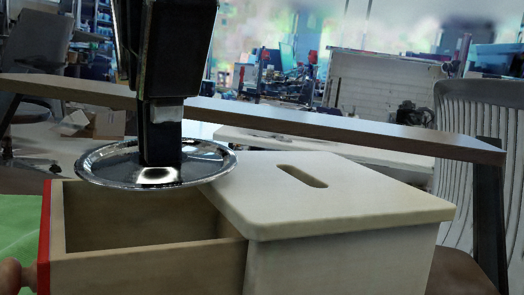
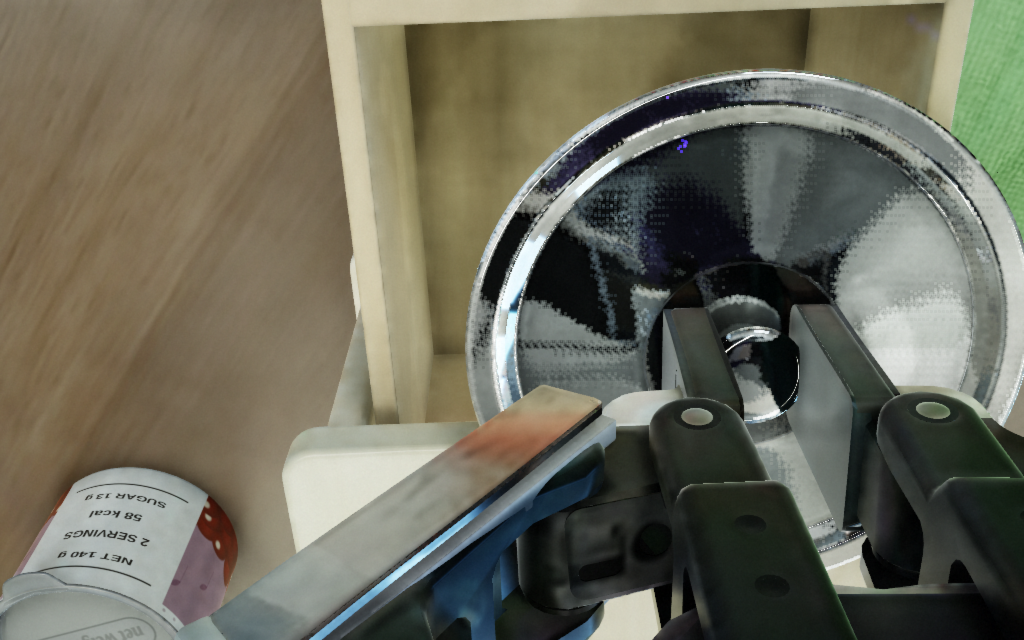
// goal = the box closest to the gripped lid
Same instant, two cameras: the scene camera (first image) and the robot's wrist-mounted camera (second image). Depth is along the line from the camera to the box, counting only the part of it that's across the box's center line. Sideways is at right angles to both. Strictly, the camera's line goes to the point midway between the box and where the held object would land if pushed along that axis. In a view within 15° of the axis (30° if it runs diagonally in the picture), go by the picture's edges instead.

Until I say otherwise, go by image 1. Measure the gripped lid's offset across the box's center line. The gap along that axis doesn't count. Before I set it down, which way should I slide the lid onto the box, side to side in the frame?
Right

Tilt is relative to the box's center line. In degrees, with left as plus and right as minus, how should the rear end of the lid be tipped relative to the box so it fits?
-6°

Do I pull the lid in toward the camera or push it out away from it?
Pull it in toward the camera, 14.3 mm.

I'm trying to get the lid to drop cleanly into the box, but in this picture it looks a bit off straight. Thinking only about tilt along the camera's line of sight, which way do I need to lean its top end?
Away from the camera

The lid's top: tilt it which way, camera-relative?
Away from the camera.
